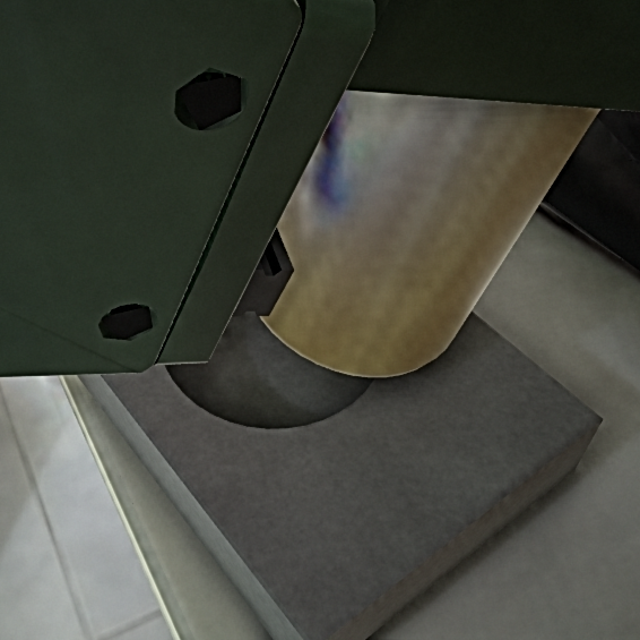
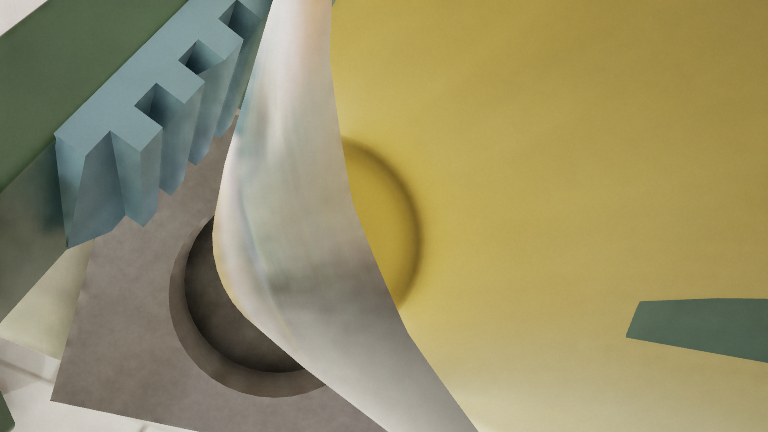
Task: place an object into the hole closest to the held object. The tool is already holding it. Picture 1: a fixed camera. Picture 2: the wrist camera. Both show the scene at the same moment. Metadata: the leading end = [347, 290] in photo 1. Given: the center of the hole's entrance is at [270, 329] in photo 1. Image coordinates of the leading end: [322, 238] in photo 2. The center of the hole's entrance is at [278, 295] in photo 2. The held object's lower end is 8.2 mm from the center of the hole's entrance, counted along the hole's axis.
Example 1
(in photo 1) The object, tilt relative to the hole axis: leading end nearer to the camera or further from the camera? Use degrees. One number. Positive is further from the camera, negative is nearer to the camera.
-2

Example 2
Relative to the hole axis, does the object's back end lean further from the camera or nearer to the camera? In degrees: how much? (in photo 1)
further, 2 degrees

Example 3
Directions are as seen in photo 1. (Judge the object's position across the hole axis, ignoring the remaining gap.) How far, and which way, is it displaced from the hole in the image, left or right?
19 mm right

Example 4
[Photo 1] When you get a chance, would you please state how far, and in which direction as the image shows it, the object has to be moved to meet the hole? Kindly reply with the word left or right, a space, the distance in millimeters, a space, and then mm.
left 19 mm

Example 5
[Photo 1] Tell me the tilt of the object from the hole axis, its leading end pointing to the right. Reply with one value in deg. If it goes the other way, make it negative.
-14
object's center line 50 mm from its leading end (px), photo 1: [420, 142]

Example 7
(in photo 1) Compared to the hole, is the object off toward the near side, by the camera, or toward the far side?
Toward the far side, 8 mm.

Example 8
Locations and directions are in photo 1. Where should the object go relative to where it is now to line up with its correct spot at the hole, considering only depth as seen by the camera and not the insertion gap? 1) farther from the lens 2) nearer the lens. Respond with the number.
2
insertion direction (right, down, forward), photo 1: [0.07, 0.65, 0.76]
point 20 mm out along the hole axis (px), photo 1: [270, 280]
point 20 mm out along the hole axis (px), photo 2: [275, 312]
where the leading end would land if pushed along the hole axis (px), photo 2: [321, 235]
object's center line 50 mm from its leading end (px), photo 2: [383, 221]
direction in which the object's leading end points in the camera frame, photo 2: [-0.33, 0.10, 0.94]
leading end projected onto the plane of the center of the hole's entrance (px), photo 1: [345, 309]

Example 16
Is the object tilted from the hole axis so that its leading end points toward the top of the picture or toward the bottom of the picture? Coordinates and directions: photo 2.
down
